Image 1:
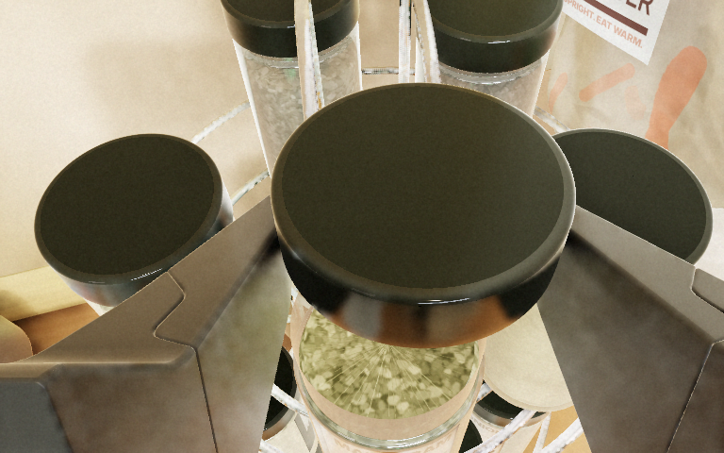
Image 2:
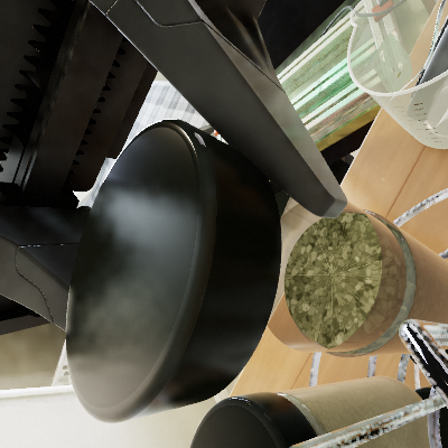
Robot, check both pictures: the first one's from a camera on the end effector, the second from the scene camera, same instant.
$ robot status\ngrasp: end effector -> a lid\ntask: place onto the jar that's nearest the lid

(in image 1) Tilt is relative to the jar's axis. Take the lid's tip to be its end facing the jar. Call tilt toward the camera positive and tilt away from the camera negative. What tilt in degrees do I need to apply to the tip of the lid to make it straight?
-5.1°

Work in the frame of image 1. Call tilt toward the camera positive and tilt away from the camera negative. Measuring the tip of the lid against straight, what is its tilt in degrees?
+5.1°

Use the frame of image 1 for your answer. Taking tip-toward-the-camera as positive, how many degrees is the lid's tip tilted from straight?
5.1 degrees

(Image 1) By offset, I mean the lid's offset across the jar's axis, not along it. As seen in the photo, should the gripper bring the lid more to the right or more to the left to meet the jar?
It should bring it more to the left.

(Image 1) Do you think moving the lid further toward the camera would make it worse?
No

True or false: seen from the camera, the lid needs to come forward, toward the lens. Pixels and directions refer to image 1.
True

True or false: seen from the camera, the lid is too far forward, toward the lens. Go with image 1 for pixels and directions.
False
